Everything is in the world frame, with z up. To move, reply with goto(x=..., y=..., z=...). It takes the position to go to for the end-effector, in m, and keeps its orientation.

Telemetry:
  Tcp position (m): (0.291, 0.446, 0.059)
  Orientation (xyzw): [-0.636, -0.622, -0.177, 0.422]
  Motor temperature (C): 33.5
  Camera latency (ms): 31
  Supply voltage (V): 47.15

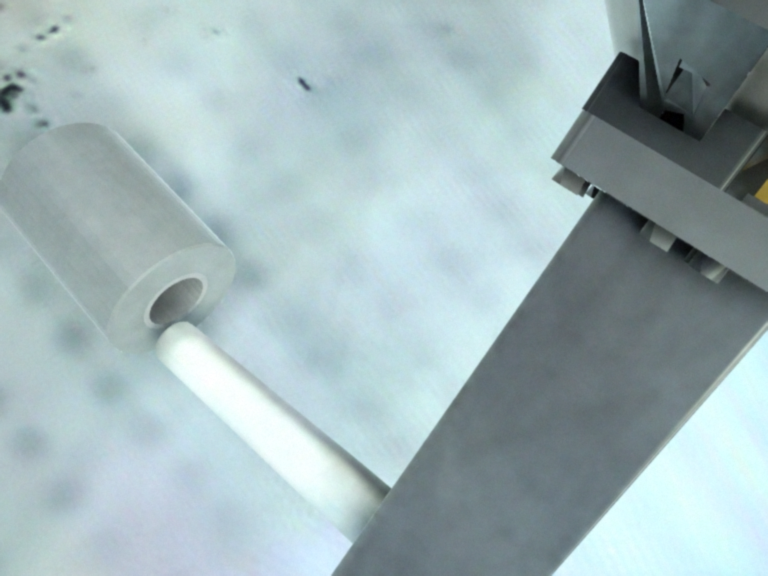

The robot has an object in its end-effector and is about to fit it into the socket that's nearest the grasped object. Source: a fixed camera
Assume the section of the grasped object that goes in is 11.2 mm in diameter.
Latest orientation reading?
[-0.636, -0.622, -0.177, 0.422]
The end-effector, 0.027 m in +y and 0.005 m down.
goto(x=0.291, y=0.473, z=0.054)
